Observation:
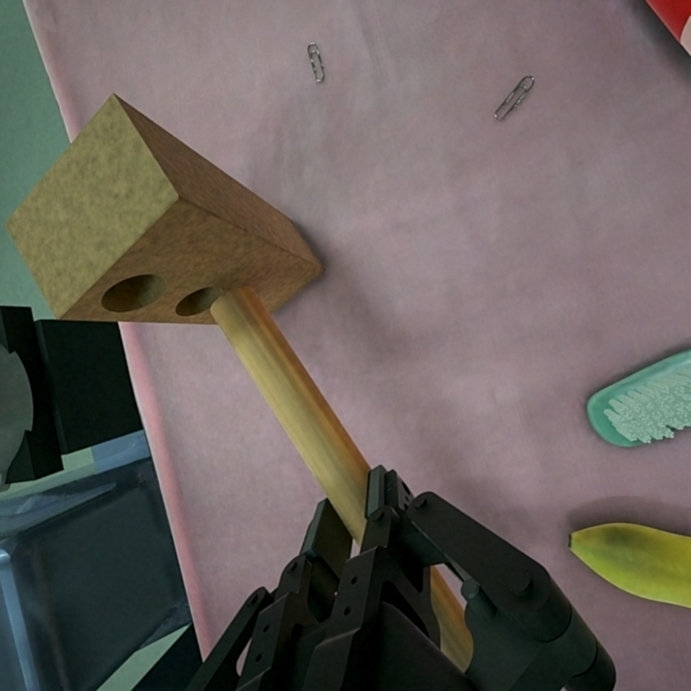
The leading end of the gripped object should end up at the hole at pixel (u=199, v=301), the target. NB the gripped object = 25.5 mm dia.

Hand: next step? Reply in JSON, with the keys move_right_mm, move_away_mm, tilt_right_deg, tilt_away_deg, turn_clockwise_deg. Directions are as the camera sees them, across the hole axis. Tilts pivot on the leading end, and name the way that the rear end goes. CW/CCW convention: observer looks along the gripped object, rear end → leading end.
{"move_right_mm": -14.5, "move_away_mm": 2.4, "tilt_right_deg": -1, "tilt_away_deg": 0, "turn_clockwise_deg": 0}
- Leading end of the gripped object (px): (231, 299)
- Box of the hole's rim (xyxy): [175, 286, 222, 316]
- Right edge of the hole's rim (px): (222, 290)
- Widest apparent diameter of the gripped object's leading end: 49 px
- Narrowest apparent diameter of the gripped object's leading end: 19 px
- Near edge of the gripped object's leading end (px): (226, 290)
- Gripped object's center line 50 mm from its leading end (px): (281, 377)
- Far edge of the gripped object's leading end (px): (235, 307)
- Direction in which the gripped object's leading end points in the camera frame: [-0.56, -0.82, 0.12]
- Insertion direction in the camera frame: [-0.55, -0.82, 0.13]
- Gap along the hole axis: 8 mm
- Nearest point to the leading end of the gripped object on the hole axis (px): (207, 314)
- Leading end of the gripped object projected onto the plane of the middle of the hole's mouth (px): (223, 287)
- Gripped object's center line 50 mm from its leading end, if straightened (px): (280, 377)
